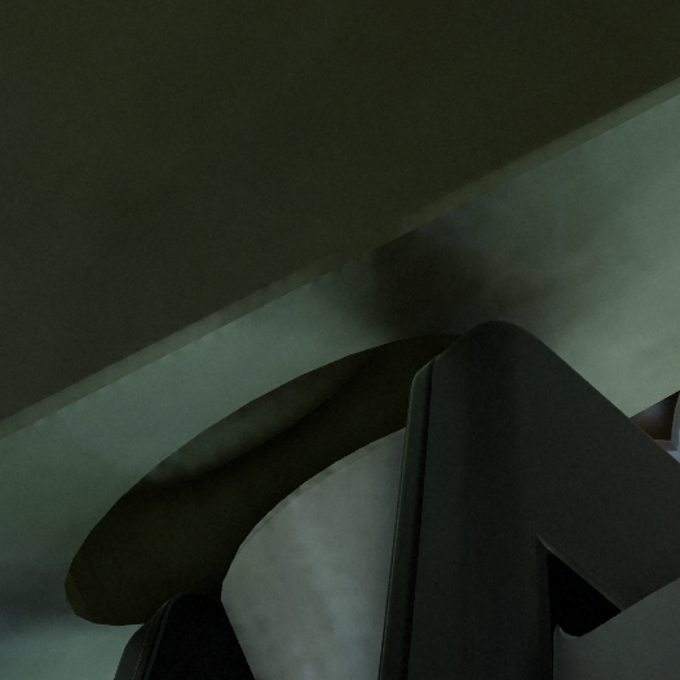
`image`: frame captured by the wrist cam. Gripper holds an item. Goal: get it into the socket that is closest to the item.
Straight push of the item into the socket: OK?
No. Swing the item's rear end 4° right and 5° away from the camera, pivoting on its leading end. Move the item 5.0 mm left and 5.3 mm toward the camera. Then push it straight in.
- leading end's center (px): (393, 513)
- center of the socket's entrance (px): (291, 490)
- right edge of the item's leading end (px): (564, 423)
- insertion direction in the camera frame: [-0.47, -0.76, 0.45]
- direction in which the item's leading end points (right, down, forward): [-0.39, -0.76, 0.52]
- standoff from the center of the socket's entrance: 3.2 mm
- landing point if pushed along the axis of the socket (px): (369, 474)
